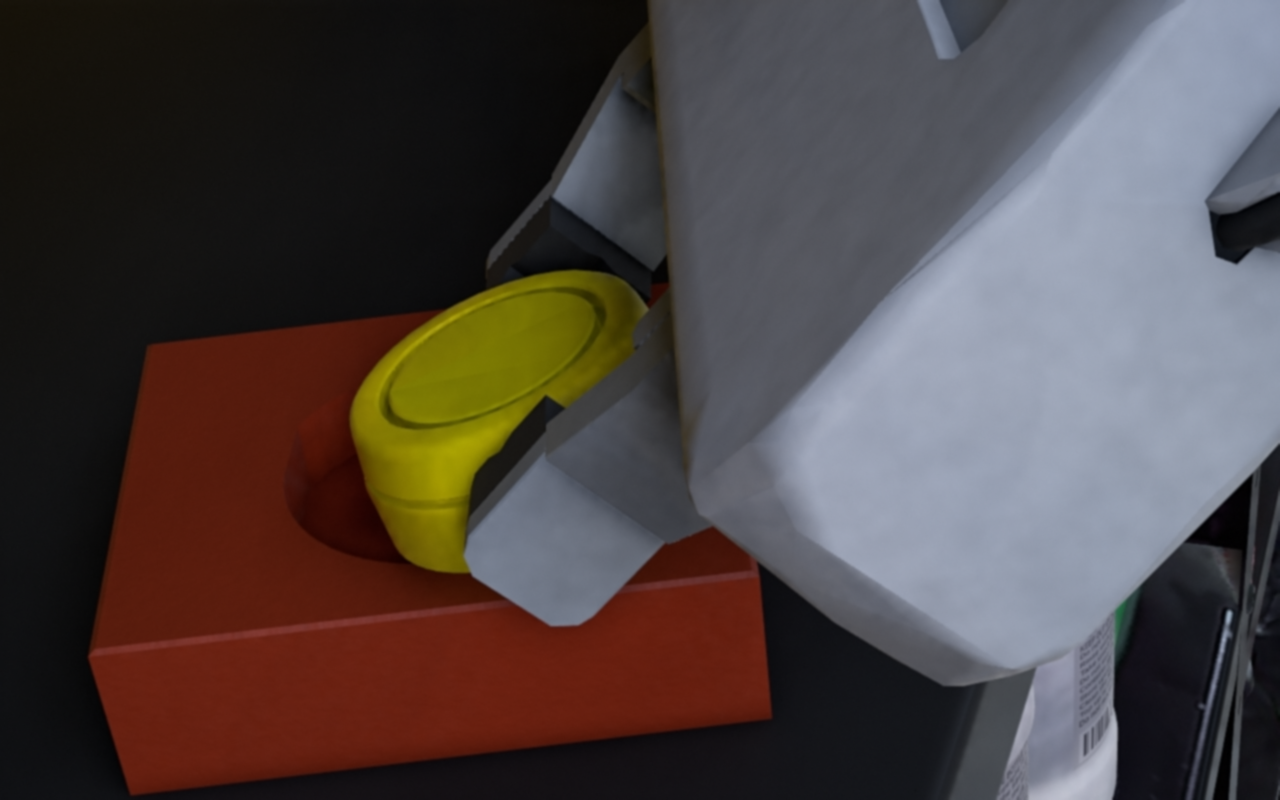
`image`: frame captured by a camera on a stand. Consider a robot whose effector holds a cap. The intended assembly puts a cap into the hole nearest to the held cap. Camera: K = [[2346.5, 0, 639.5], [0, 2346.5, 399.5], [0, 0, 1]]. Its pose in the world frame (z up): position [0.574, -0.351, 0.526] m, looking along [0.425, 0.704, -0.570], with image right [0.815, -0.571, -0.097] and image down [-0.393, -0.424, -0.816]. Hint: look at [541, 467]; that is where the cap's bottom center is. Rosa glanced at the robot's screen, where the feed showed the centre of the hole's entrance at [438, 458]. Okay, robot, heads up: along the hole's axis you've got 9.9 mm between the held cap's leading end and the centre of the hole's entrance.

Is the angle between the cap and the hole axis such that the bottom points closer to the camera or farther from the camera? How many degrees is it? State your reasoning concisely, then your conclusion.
If it were straight, the cap would be seen about 54° from end-on
It's seen about 62° from end-on
Its upper end leans 62 - 54 = 8° farther from the camera, so its bottom points closer to the camera
Answer: 8° closer
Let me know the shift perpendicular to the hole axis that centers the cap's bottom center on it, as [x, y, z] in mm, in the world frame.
[-3.3, 23.6, 0.0]
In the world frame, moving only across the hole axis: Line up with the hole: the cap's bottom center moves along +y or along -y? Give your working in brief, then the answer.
Move right ≈ -13.4 mm, along [0.90, -0.44, 0.00]
Move farther from the camera ≈ 19.7 mm, along [0.44, 0.90, 0.00]
y: -13.4 × -0.44 + 19.7 × 0.9 = 23.6 mm
Answer: +y
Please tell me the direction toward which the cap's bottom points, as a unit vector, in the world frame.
[0.18, -0.24, -0.95]
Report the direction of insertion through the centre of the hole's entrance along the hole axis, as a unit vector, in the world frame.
[0.00, 0.00, -1.00]
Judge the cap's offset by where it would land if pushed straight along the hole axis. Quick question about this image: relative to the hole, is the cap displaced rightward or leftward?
It's displaced rightward.
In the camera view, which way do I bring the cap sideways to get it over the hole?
To the left
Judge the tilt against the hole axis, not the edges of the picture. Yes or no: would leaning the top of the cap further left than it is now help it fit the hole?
no
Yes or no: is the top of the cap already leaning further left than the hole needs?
yes
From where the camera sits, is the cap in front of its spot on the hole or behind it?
in front
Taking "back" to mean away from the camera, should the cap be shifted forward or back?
back
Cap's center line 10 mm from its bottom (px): [510, 405]
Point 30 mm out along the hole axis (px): [405, 276]
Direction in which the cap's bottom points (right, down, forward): [0.38, 0.81, 0.46]
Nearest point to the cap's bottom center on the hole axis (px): [427, 400]
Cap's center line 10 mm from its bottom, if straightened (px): [531, 404]
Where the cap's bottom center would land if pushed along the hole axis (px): [550, 526]
